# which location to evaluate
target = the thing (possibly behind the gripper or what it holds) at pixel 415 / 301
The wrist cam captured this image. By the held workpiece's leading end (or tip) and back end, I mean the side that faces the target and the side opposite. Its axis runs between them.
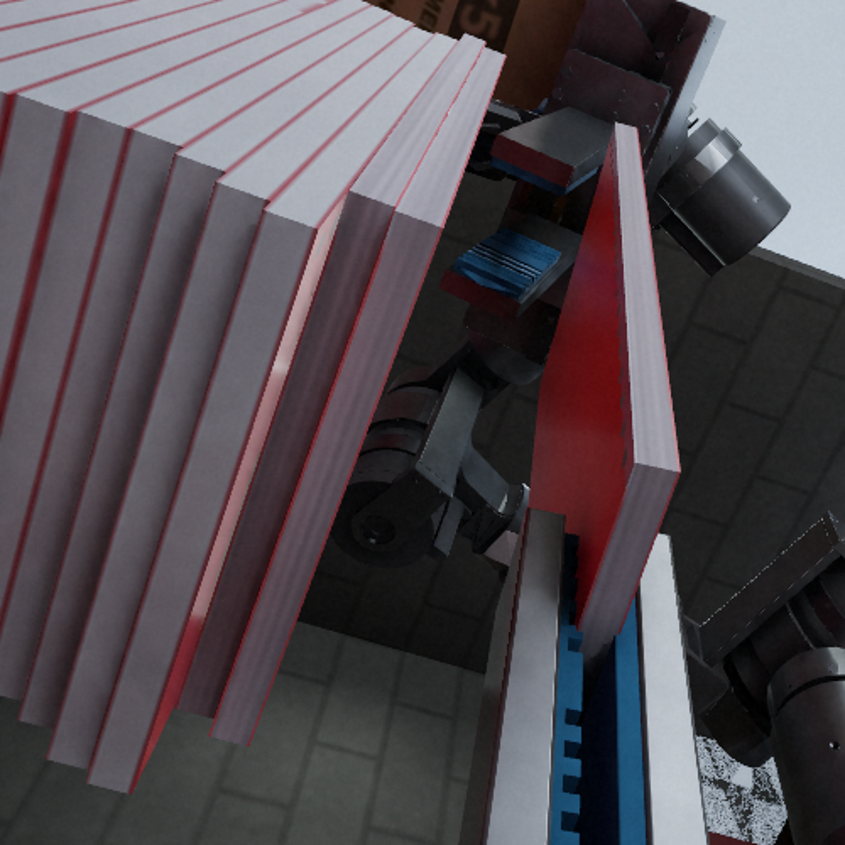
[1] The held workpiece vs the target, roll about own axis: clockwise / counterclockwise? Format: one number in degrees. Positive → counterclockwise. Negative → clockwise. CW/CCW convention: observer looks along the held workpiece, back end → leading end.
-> +6

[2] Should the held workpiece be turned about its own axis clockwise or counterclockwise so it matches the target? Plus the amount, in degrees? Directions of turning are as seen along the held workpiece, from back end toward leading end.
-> clockwise, 6°

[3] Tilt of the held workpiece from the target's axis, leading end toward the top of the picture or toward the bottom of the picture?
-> down

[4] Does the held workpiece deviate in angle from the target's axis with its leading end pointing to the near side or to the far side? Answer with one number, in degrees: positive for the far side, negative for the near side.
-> +4

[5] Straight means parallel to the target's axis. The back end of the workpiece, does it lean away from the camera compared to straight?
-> No
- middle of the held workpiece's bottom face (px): (568, 407)
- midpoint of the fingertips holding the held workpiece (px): (581, 580)
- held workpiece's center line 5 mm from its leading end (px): (592, 413)
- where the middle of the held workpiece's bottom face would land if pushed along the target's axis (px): (397, 350)
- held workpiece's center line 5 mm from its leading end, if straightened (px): (591, 415)
